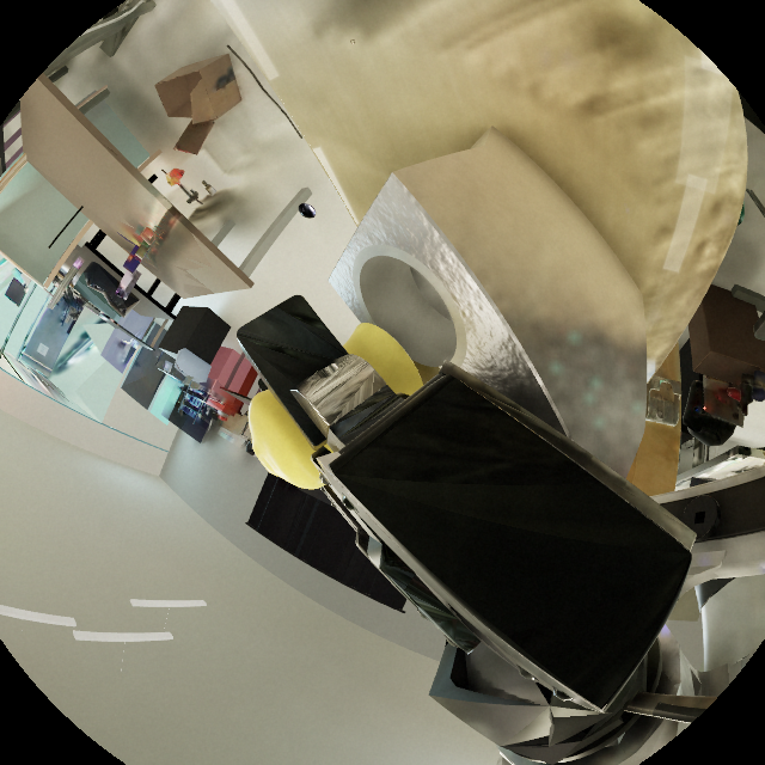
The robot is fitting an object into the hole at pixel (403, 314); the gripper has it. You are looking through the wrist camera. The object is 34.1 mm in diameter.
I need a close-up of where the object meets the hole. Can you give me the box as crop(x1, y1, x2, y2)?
crop(220, 130, 640, 550)
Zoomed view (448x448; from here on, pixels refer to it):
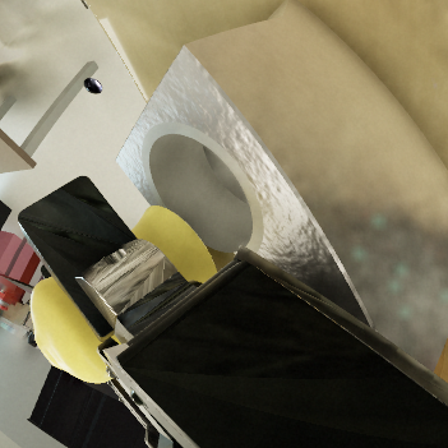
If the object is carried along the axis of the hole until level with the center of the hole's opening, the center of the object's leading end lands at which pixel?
[189, 245]
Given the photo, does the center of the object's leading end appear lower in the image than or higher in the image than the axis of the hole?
Lower
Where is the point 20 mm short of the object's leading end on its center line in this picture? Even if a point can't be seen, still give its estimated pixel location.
[128, 291]
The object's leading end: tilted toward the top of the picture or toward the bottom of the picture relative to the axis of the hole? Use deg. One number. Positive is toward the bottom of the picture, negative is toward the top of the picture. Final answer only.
4
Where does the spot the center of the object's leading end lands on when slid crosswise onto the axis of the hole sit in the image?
[184, 206]
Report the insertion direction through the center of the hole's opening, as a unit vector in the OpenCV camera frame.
[0.71, -0.62, 0.35]
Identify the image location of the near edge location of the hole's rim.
[227, 166]
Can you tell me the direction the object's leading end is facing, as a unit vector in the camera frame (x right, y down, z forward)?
[0.75, -0.55, 0.37]
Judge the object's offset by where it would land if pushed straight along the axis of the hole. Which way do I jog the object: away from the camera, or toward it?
toward
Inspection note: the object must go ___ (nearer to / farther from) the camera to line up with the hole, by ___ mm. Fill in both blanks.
Nearer to, 21.3 mm
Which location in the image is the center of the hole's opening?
[196, 196]
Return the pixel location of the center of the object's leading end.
[180, 253]
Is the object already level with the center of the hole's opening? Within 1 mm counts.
No
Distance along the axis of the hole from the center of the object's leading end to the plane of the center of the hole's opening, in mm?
4.4 mm
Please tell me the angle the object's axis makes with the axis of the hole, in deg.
4
